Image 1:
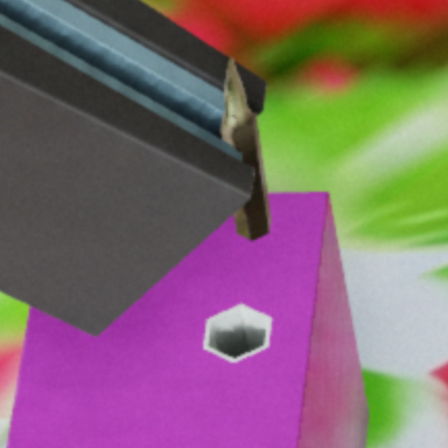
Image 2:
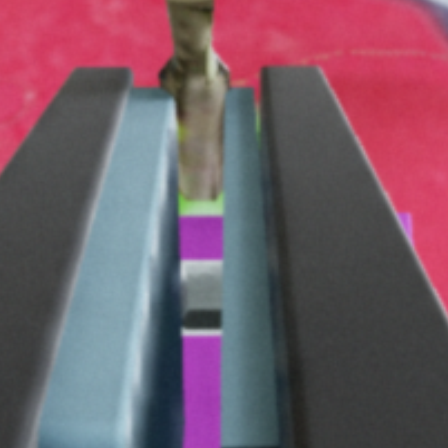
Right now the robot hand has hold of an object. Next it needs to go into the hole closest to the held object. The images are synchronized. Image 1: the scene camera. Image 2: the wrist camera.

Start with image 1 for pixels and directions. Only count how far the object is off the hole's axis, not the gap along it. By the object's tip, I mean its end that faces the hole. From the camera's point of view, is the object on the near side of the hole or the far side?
The near side.
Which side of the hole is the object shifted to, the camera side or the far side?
The camera side, 1 mm.
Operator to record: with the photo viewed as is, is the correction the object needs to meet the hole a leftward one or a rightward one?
Leftward
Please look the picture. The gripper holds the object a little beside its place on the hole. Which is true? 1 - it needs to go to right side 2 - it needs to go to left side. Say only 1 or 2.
2
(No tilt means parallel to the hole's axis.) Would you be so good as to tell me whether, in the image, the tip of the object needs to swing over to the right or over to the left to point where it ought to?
It needs to swing 2° over to the right.
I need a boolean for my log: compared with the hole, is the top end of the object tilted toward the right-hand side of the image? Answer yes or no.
yes
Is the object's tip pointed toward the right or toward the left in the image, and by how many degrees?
Toward the left, 2°
